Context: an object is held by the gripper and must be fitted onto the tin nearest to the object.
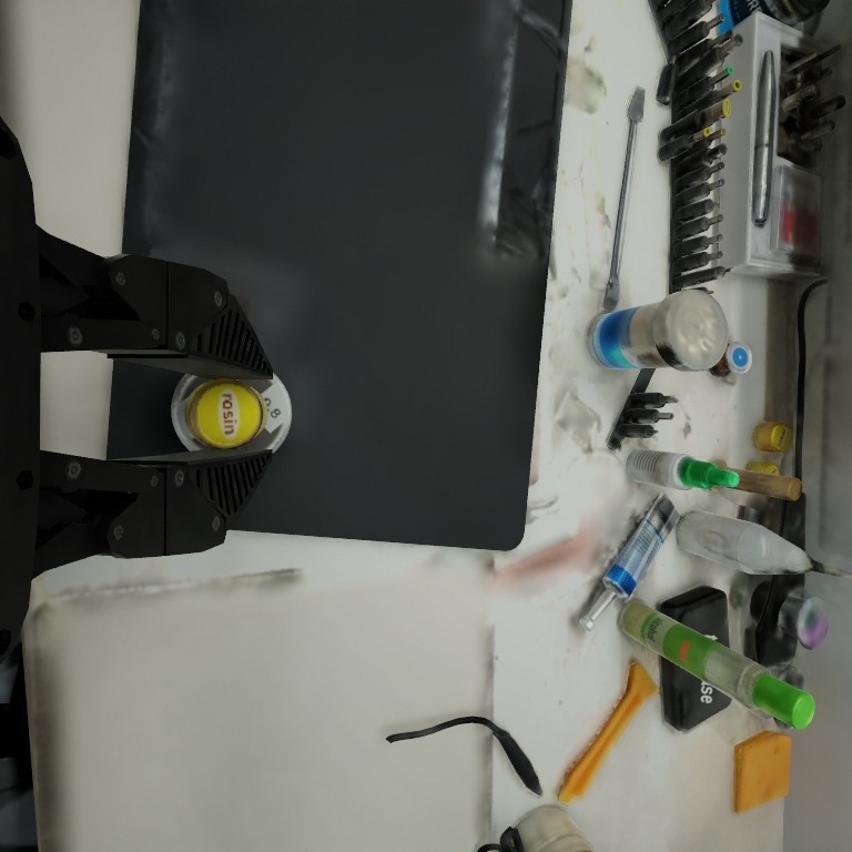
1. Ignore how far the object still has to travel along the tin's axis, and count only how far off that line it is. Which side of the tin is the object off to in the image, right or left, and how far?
Left, 6.2 mm

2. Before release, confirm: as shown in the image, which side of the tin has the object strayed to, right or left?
Left

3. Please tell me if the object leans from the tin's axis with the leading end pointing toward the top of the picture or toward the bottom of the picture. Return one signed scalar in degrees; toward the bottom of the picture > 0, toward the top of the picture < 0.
+1

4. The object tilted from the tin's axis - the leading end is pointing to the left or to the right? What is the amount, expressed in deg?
Left, 17°

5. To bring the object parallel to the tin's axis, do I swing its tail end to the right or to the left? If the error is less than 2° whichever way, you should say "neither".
Left
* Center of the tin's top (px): (236,413)
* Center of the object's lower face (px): (222,414)
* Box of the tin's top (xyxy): [206, 385, 265, 440]
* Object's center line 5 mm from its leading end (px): (226,414)
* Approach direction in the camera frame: [-0.38, -0.04, 0.92]
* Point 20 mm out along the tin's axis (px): (237,414)
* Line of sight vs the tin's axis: 1°
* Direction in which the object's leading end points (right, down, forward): [-0.64, -0.01, 0.77]
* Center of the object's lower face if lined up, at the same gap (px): (238,414)
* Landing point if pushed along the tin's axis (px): (223,413)
